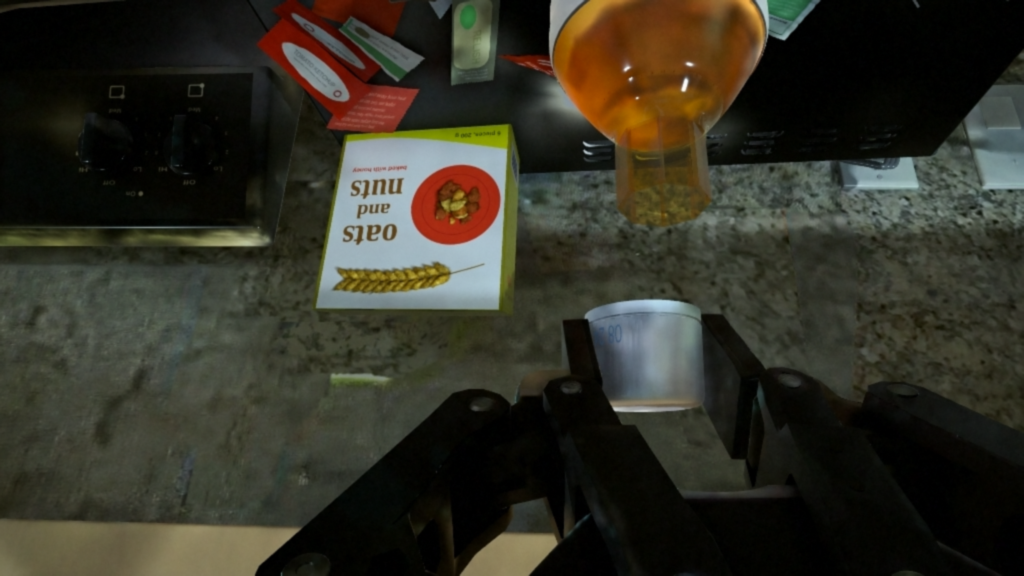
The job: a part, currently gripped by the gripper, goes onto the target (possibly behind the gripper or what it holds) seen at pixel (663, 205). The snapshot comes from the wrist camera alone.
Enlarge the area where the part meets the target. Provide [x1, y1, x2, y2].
[460, 90, 790, 420]
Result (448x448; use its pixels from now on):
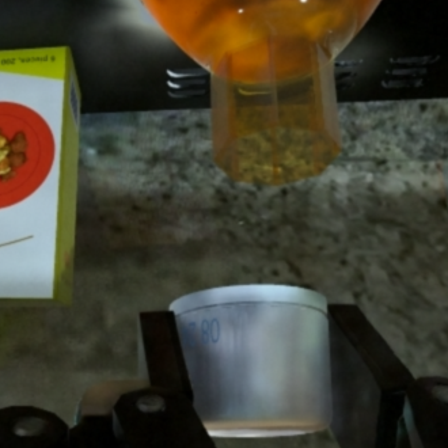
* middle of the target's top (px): (276, 156)
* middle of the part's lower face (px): (246, 306)
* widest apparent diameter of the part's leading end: 157 px
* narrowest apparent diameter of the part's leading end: 39 px
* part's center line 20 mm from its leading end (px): (251, 406)
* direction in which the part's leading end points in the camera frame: [0.01, -0.95, 0.30]
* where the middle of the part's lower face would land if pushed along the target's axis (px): (238, 174)
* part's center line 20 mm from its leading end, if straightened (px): (252, 404)
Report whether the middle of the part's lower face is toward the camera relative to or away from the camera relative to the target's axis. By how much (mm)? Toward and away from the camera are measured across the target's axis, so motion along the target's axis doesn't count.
away, 5.7 mm
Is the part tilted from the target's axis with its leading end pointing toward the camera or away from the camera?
toward
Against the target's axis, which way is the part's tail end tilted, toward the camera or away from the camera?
away
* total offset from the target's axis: 9.8 mm
